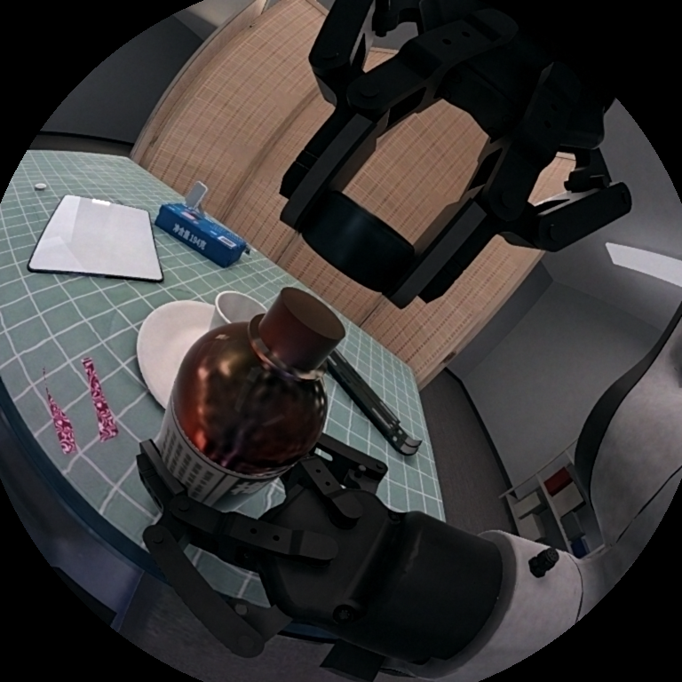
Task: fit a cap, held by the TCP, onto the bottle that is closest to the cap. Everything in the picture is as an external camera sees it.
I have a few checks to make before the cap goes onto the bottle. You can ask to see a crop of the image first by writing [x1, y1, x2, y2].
[230, 220, 410, 400]
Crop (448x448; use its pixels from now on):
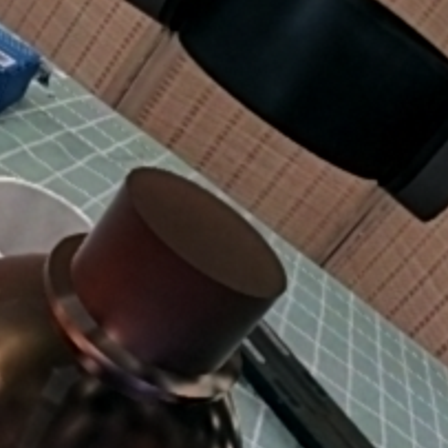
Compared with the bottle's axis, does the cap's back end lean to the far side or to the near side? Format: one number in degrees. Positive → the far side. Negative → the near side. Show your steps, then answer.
If it were straight, the cap would be seen about 82° from end-on
It's seen about 79° from end-on
Its back end leans 82 - 79 = 3° to the near side, so its lower end points to the far side
=> -3
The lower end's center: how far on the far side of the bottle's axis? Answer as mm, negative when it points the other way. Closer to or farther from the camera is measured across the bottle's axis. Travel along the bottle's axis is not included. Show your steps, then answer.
Lower end at (282, 100), bottle at (210, 228)
Gap along the axis ≈ 18.1 mm
Pushed straight on, it lands at (197, 211)
Its miss has a component of 5.9 px to the far side
Scale that way ≈ 2.72 px/mm
Offset = 5.9 / 2.72 = 2.2 mm
=> 2.2
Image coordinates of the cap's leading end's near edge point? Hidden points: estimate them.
(262, 122)
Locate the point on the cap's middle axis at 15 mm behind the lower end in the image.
(356, 3)
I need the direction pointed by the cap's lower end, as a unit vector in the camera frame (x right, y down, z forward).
[-0.58, 0.69, 0.43]
